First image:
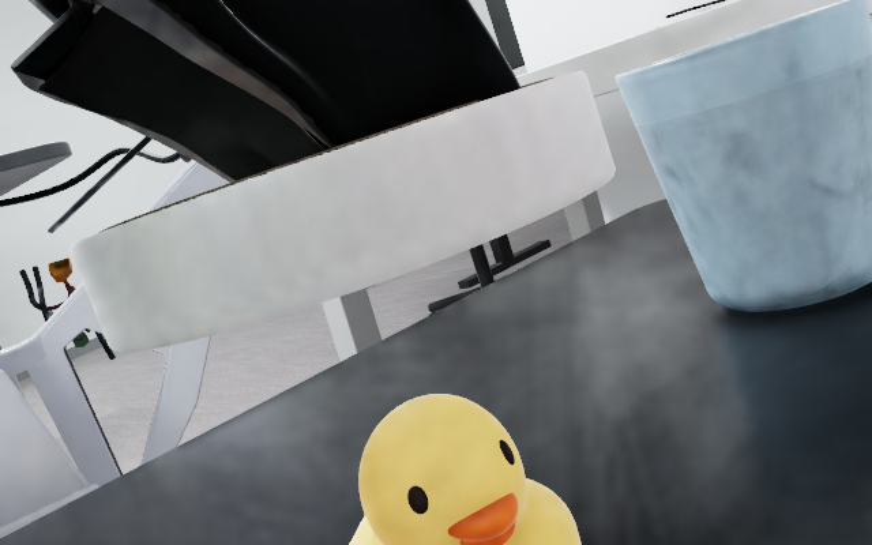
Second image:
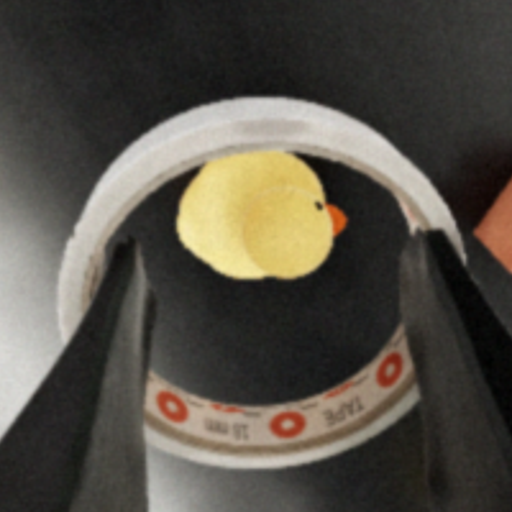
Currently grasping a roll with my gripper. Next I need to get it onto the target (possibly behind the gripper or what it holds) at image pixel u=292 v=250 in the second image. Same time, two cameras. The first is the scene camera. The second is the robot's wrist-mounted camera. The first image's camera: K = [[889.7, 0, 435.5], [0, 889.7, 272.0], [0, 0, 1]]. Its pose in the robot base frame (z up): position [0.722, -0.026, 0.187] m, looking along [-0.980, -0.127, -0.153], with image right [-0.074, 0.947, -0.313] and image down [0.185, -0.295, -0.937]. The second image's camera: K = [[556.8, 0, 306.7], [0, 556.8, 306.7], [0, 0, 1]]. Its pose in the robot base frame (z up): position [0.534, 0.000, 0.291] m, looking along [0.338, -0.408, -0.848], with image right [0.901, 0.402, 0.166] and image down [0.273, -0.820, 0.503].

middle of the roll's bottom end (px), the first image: (367, 255)
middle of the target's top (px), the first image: (417, 405)
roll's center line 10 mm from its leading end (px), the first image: (348, 200)
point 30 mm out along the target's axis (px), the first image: (358, 235)
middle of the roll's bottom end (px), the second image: (266, 286)
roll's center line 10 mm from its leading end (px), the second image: (270, 306)
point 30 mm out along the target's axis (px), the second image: (310, 301)
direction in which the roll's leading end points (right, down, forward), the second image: [-0.16, -0.51, 0.84]
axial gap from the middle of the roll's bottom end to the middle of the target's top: 25.3 mm
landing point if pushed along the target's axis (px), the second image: (257, 244)
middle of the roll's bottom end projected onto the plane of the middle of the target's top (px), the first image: (413, 389)

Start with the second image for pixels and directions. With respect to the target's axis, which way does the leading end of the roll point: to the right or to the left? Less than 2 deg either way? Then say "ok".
ok

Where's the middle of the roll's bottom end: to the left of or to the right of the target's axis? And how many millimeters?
9.4 mm left

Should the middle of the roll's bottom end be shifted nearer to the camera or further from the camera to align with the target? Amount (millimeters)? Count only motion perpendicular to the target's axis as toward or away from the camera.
4.8 mm further

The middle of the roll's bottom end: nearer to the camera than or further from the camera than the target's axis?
nearer

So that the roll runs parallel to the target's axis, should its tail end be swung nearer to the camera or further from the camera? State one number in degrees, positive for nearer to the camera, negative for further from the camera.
0.4

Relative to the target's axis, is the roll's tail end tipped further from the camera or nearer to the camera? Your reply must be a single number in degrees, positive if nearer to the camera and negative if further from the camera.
-0.4

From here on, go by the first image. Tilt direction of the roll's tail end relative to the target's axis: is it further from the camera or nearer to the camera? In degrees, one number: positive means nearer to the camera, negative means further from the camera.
-0.5

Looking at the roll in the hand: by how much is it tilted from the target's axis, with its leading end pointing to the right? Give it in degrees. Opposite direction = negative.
0.7

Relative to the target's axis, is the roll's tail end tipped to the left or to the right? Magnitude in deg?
0.7 deg left
